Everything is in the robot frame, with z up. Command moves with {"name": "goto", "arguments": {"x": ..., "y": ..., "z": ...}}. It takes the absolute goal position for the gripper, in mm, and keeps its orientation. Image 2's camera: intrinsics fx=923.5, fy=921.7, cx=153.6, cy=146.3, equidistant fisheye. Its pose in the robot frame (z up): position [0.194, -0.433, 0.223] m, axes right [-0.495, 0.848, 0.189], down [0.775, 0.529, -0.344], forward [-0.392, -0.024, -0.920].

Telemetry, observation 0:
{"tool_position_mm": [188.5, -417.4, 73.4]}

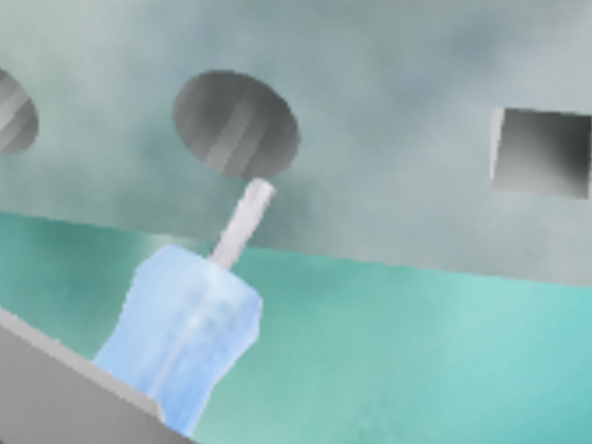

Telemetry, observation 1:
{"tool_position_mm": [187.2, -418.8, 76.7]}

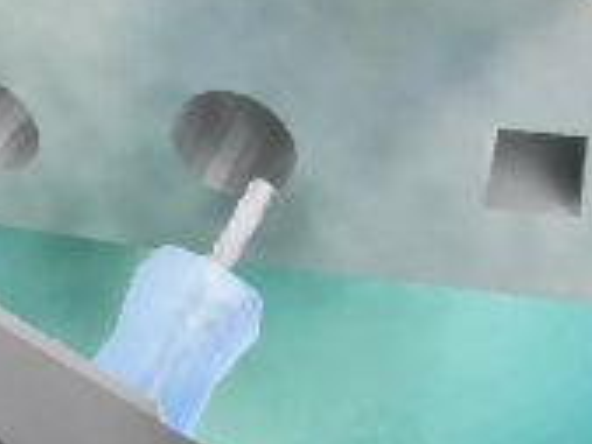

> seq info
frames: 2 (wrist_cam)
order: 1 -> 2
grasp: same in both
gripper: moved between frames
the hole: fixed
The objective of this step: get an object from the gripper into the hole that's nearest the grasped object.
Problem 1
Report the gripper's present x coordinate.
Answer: 187.2 mm
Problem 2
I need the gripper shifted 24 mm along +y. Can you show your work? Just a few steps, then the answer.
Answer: Now at [187.2, -418.8, 76.7]
Move by [0.0, 24.0, 0.0]
x: 187.2 + 0.0 = 187.2
y: -418.8 + 24.0 = -394.8
z: 76.7 + 0.0 = 76.7
=> {"name": "goto", "arguments": {"x": 187.2, "y": -394.8, "z": 76.7}}
